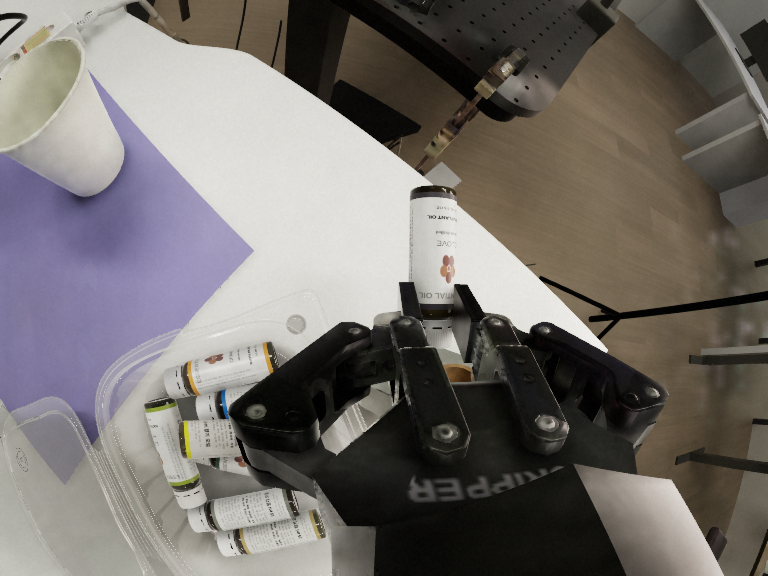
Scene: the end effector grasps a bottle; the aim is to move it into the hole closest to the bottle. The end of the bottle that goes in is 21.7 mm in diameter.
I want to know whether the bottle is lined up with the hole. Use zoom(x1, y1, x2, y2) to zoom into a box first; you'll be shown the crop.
zoom(260, 190, 570, 500)
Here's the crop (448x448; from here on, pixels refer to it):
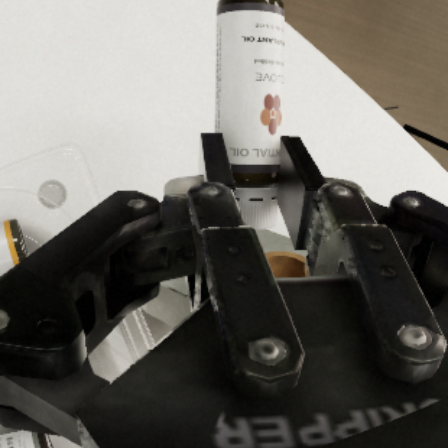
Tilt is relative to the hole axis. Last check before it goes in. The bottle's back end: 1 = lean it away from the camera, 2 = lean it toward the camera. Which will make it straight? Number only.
2
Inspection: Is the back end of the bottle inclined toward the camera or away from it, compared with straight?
The back end is inclined 25° away from the camera.
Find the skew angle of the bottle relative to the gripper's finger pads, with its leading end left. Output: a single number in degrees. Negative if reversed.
0
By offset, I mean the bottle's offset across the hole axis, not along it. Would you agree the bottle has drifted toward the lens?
Yes
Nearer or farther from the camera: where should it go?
farther
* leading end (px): (246, 224)
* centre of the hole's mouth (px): (282, 275)
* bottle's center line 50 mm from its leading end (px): (249, 80)
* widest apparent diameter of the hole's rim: 63 px
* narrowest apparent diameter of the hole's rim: 41 px
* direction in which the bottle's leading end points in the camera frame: [-0.02, 1.00, 0.03]
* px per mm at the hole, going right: 2.6
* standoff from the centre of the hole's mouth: 27 mm
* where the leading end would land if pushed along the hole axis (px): (243, 282)
